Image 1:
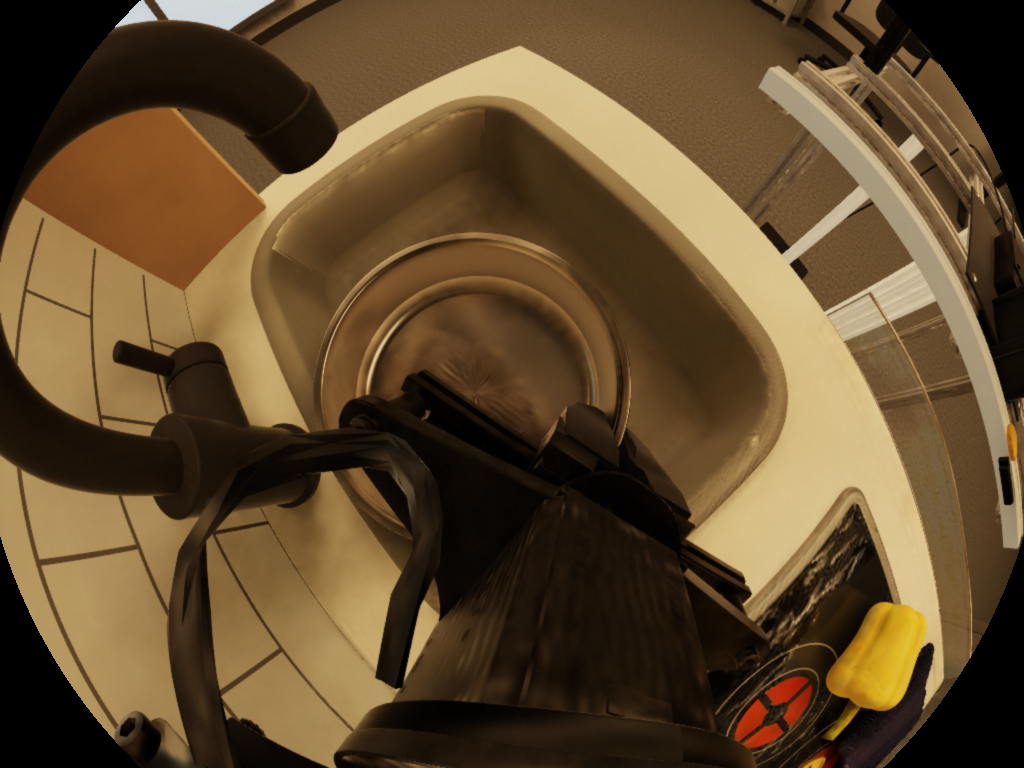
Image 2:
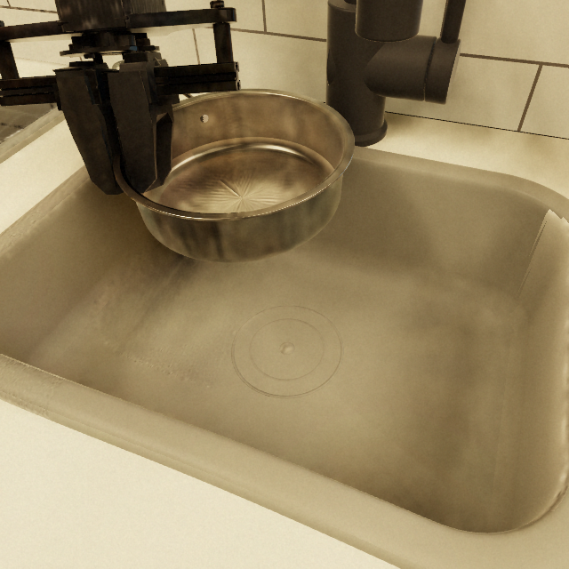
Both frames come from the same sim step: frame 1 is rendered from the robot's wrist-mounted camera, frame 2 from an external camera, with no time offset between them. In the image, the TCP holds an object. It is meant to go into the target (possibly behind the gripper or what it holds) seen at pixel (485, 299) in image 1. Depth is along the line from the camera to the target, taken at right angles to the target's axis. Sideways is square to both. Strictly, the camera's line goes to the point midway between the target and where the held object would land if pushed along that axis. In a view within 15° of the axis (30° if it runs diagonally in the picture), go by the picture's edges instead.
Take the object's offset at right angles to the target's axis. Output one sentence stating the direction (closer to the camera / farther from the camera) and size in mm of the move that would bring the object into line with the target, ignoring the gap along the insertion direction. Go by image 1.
Move it 33 mm farther from the camera.
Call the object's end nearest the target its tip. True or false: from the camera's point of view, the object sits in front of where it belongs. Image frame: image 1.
True
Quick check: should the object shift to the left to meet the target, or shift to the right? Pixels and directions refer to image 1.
It should shift to the right.
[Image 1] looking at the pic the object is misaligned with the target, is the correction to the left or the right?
to the right
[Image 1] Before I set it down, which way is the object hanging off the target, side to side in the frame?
Left
